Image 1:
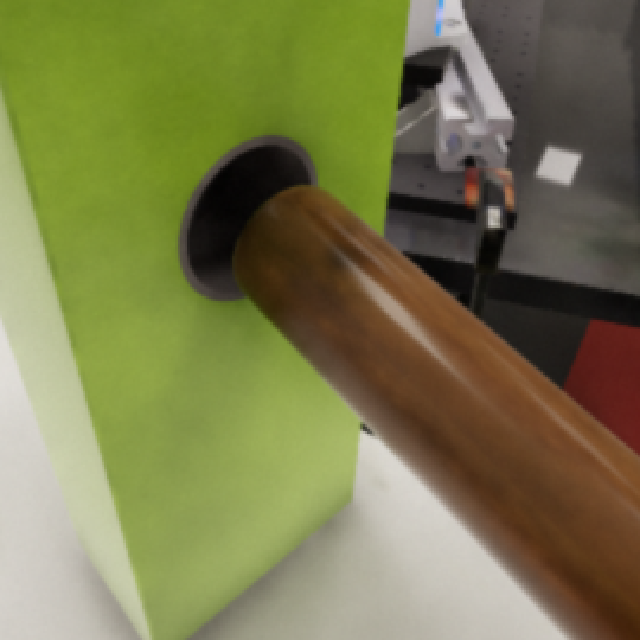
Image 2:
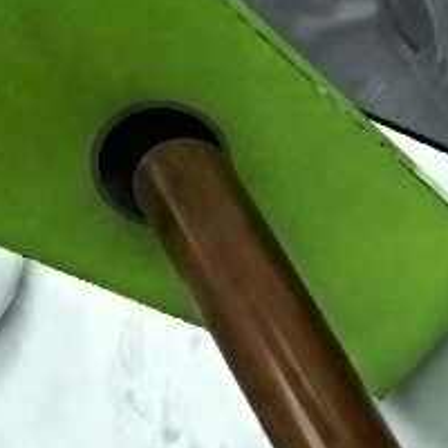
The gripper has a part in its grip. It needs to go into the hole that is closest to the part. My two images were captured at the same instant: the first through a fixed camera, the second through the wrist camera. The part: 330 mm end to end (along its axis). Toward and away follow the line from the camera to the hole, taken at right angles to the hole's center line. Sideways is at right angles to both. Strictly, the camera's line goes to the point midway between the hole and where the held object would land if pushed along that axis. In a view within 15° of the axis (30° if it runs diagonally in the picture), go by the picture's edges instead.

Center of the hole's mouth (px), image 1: (253, 222)

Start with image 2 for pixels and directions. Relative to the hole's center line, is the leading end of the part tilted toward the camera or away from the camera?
Toward

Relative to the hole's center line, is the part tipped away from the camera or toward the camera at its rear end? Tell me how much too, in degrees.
Away, 8°
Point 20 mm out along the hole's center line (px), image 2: (208, 237)
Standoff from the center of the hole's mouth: 3.3 mm
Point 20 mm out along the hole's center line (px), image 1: (368, 302)
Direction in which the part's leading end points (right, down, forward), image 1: [-0.60, -0.58, 0.56]
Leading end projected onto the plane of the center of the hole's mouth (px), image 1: (262, 223)
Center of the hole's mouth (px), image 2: (165, 168)
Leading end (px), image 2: (180, 174)
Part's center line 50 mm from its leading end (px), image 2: (315, 407)
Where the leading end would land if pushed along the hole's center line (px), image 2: (173, 163)
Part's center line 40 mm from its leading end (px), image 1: (529, 478)
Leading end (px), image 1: (278, 234)
